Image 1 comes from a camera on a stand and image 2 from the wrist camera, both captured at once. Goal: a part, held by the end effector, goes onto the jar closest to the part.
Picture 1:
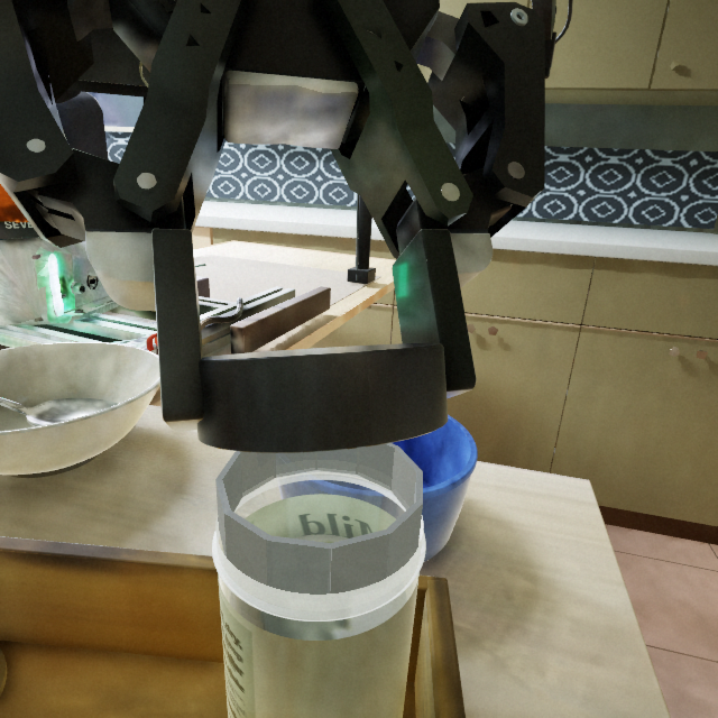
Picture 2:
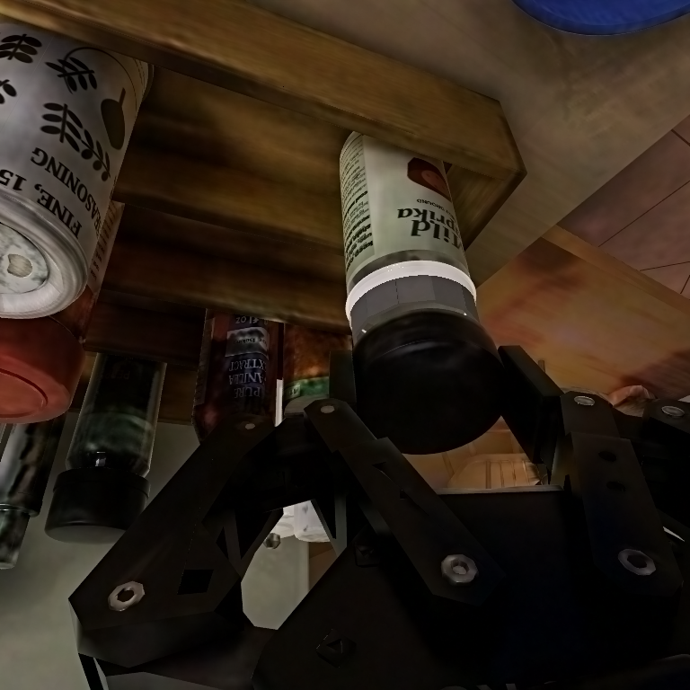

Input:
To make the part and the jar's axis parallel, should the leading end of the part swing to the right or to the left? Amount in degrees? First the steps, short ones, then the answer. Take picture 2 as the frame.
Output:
Leading end at x=421, y=370
10 mm back along its center line: x=426, y=390
If it were straight, that would be at x=425, y=396
The difference has a component of 1.6 px to the right
At about 3.09 px/mm, that's 1.6 / 3.09 = 0.5 mm
Its tail end leans asin(0.5 / 10) = 3° that way, so its leading end points to the left
So: Right, 3°
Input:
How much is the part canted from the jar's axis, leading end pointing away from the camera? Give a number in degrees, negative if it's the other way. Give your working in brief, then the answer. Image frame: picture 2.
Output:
Leading end at x=421, y=370
10 mm back along its center line: x=426, y=390
If it were straight, that would be at x=425, y=396
The difference has a component of 4.4 px nearer to the camera
At about 1.43 px/mm, that's 4.4 / 1.43 = 3.1 mm
Its tail end leans asin(3.1 / 10) = 18° that way, so its leading end points further from the camera
So: 18
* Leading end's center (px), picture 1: x=325, y=423
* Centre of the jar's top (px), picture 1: x=322, y=475
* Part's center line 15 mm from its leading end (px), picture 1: x=320, y=353
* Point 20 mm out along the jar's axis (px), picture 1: x=324, y=392
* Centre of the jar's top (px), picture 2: x=415, y=340
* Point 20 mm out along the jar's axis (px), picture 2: x=423, y=389
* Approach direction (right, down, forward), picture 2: [-0.05, -0.83, 0.56]
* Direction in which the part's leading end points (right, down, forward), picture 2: [-0.04, -0.61, 0.79]
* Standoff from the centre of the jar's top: 12.6 mm
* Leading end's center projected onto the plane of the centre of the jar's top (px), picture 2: x=416, y=340
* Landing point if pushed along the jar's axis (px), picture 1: x=323, y=474
